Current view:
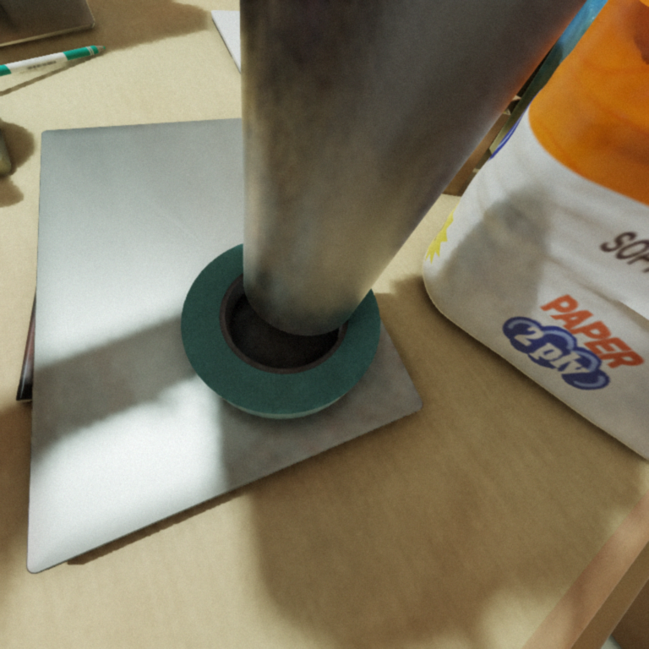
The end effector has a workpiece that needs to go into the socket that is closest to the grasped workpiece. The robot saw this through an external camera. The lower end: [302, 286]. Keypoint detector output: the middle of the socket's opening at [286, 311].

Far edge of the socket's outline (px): [289, 264]
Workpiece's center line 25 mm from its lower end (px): [310, 260]
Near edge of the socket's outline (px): [281, 368]
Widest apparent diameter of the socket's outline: 118 px
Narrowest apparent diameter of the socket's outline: 104 px
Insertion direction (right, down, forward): [-0.13, 0.42, 0.90]
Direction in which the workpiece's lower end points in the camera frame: [-0.27, 0.47, 0.84]
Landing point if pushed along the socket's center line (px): [301, 292]

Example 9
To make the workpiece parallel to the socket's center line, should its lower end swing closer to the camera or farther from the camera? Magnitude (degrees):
4° farther

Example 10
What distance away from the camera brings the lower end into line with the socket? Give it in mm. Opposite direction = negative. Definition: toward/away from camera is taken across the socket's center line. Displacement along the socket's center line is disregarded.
-15.4

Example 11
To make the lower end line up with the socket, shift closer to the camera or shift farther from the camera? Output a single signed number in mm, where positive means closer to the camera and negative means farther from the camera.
15.4

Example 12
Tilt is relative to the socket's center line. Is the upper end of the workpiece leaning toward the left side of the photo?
No

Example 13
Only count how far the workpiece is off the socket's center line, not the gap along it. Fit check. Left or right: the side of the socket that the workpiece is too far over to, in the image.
Right

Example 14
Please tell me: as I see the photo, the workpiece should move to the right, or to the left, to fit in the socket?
To the left
